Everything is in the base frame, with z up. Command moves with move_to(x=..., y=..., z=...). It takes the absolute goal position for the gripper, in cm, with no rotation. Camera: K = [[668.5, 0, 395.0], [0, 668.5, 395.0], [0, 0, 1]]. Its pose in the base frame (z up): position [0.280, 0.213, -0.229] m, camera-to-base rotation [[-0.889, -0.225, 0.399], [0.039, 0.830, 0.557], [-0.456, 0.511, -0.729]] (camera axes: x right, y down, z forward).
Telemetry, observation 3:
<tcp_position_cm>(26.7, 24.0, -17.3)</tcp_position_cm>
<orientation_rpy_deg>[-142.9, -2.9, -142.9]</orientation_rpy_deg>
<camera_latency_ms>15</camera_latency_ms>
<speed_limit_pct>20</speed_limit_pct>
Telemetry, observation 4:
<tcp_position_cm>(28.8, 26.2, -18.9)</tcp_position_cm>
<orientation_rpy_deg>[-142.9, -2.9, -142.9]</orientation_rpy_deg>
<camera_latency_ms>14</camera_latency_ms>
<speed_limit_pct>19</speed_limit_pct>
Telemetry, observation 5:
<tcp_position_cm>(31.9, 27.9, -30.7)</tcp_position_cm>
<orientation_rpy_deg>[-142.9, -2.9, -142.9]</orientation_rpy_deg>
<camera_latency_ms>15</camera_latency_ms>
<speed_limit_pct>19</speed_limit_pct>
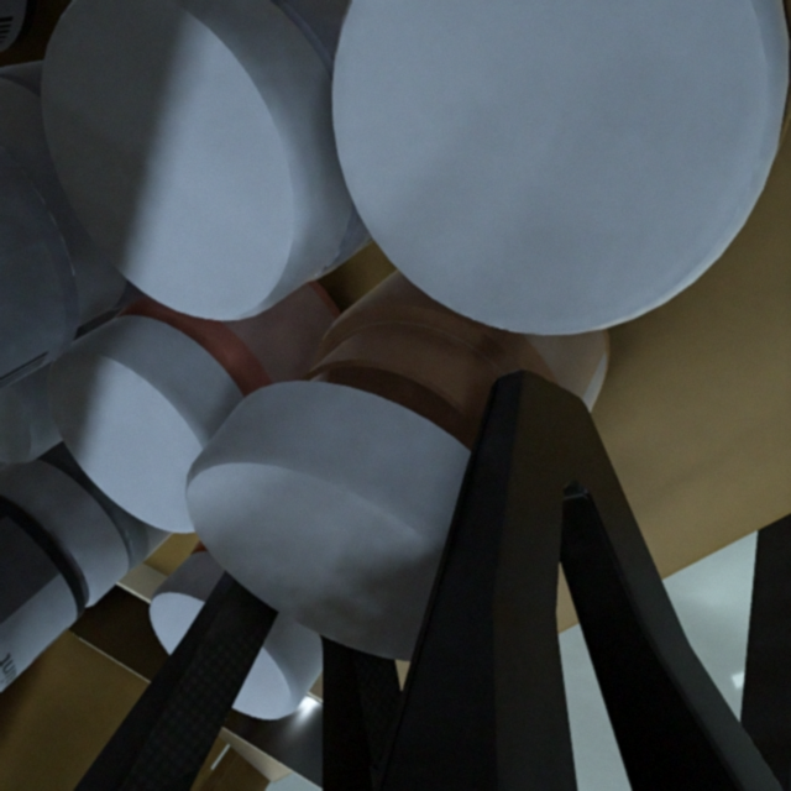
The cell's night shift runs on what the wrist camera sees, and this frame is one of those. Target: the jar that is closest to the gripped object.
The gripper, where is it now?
(31.9, 27.9, -30.7)
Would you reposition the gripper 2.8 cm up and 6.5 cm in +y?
move_to(x=31.9, y=34.4, z=-27.9)
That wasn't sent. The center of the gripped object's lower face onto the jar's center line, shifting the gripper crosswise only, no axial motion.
move_to(x=32.0, y=28.1, z=-30.7)
